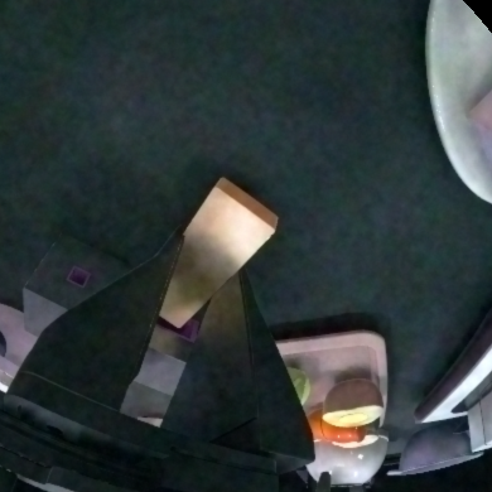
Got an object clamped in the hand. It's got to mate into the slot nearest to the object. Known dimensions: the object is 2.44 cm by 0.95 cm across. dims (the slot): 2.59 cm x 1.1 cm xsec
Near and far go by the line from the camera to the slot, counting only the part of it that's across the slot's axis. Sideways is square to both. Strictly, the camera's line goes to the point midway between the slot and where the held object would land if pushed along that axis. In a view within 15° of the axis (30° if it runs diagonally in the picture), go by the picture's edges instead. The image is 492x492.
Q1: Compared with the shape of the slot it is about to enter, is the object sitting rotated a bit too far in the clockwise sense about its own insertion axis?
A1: Yes
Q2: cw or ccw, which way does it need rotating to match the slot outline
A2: ccw
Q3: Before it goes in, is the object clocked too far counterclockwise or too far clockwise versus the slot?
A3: clockwise
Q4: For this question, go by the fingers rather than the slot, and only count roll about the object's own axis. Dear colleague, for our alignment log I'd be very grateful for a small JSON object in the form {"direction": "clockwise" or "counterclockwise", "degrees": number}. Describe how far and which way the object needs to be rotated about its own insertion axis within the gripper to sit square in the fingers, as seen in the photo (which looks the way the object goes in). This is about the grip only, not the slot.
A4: {"direction": "counterclockwise", "degrees": 11}
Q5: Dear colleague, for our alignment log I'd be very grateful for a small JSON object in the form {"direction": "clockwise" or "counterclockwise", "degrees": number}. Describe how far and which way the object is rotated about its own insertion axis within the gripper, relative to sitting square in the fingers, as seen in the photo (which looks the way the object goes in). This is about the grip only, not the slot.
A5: {"direction": "clockwise", "degrees": 11}
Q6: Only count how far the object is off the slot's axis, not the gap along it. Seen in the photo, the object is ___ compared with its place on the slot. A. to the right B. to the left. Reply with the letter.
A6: B
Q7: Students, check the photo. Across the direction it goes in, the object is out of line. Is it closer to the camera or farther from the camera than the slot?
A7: Farther
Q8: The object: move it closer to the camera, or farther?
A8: Closer
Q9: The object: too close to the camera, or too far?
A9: Too far
